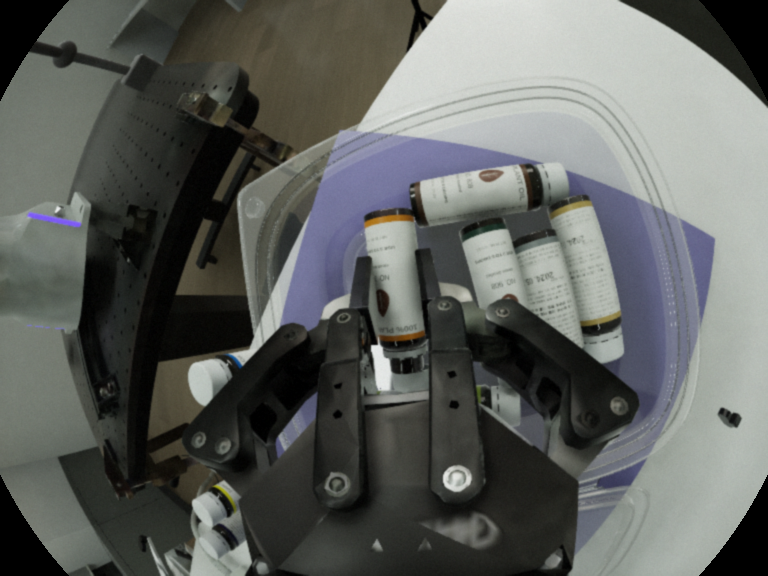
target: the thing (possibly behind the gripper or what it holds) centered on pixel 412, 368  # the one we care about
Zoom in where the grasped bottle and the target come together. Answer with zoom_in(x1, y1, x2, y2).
zoom_in(330, 260, 500, 430)
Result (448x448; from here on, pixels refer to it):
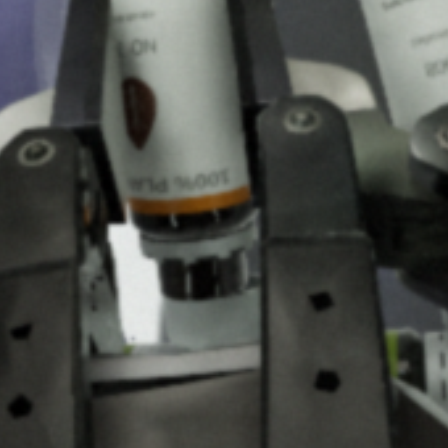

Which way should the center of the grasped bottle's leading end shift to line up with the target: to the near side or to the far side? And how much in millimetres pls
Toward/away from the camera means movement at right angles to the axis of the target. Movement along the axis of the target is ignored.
Can't tell exactly from this view: probably between 2 mm to the near side and 8 mm to the far side. A closer look or another angle would help.

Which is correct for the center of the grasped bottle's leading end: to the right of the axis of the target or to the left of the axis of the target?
Left

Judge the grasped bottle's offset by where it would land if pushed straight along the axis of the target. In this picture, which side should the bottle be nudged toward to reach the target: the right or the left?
It should be nudged toward the right.

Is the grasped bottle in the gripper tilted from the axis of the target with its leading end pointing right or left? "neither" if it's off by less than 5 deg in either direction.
neither

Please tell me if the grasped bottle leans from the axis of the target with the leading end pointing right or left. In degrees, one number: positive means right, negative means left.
0

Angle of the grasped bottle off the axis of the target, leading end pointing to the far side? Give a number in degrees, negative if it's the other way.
+6

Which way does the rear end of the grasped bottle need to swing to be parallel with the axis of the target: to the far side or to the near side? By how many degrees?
Far side, 6 deg
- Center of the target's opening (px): (217, 285)
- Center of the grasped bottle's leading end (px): (203, 287)
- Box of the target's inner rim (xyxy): [171, 274, 263, 297]
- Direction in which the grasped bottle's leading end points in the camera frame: [0.13, 0.99, 0.03]
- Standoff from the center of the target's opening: 1 mm
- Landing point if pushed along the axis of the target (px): (204, 293)
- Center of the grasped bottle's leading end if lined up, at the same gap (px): (216, 279)
